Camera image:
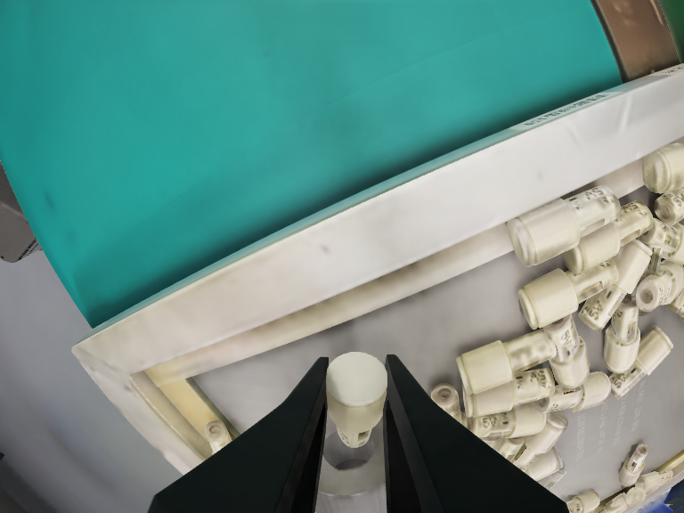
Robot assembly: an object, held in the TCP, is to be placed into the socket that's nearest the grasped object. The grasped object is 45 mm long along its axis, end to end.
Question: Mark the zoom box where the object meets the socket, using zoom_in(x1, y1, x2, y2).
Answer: zoom_in(240, 263, 490, 513)
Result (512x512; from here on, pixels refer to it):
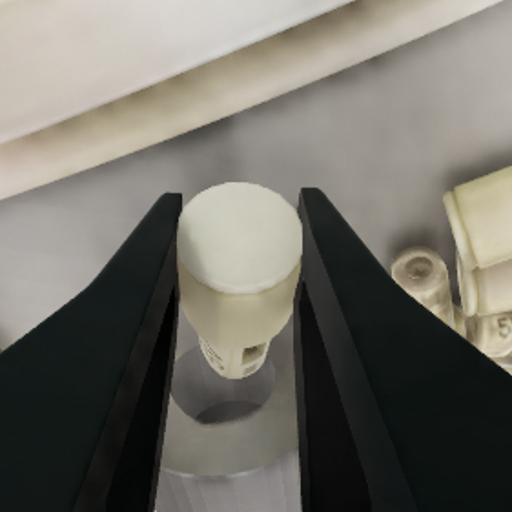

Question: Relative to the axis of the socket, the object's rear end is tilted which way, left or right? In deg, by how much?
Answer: 5 degrees right

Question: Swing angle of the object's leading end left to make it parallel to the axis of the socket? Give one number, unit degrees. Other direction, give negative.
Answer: -5

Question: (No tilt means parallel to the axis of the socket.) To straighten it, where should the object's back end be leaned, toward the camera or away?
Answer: It should be leaned away from the camera.

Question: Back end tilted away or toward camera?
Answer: toward

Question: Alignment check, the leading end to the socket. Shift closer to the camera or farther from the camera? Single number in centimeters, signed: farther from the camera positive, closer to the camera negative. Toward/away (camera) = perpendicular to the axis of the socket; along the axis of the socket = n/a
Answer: -0.1

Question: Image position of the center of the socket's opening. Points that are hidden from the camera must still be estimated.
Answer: [219, 380]

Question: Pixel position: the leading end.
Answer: [231, 346]

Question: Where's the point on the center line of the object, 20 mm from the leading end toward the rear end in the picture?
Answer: [234, 304]

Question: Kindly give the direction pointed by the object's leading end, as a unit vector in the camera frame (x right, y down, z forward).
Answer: [0.00, 0.77, 0.63]

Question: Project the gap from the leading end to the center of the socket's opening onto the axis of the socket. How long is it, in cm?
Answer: 0.8 cm

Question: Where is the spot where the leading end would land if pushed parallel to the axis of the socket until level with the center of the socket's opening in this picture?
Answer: [236, 371]

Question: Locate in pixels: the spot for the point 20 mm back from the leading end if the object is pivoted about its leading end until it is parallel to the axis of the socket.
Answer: [218, 276]

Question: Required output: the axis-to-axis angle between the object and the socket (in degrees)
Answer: 20
